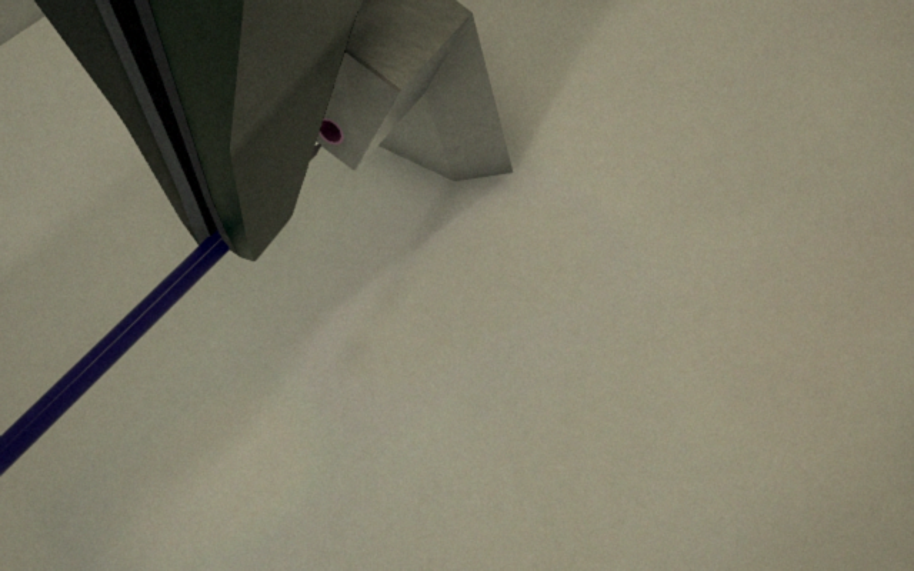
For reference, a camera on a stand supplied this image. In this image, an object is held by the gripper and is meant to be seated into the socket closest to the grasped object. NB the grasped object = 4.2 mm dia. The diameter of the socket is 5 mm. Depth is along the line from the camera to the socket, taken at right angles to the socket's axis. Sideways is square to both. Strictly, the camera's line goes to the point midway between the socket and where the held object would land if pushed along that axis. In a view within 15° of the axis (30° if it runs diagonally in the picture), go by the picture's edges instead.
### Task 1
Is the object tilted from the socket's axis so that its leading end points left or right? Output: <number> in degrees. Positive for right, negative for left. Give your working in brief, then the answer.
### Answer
Leading end at [320, 144]
50 mm back along its center line: [139, 321]
If it were straight, that would be at [148, 324]
The difference has a component of 9.3 px left
At about 6.52 px/mm, that's 9.3 / 6.52 = 1.4 mm
Its rear end leans asin(1.4 / 50) = 2° that way, so its leading end points right
Answer: 2
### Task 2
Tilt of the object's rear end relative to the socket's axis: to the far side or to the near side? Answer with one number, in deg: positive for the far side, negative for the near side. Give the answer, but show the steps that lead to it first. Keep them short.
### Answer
If it were straight, the object would be seen about 51° from end-on
It's seen about 52° from end-on
Its rear end leans 52 - 51 = 1° to the far side, so its leading end points to the near side
Answer: 1
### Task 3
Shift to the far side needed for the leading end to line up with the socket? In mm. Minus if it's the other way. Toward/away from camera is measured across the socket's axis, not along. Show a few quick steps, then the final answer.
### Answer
Leading end at [320, 144], socket at [330, 131]
Gap along the axis ≈ 9.5 mm
Pushed straight in, it lands at [346, 116]
Its miss has a component of 22.3 px to the near side
Scale that way ≈ 3.4 px/mm
Offset = 22.3 / 3.4 = 6.6 mm
Answer: 6.6
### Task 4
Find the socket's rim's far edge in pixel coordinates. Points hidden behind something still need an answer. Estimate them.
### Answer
[324, 137]
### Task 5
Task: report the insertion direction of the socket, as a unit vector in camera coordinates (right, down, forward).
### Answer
[0.46, -0.64, 0.62]
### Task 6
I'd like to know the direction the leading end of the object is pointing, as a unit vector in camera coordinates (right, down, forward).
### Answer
[0.49, -0.63, 0.60]
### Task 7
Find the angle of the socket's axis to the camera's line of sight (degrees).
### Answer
50 deg
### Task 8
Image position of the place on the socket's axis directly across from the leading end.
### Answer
[303, 159]
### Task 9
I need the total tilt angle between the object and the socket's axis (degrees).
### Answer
2 deg
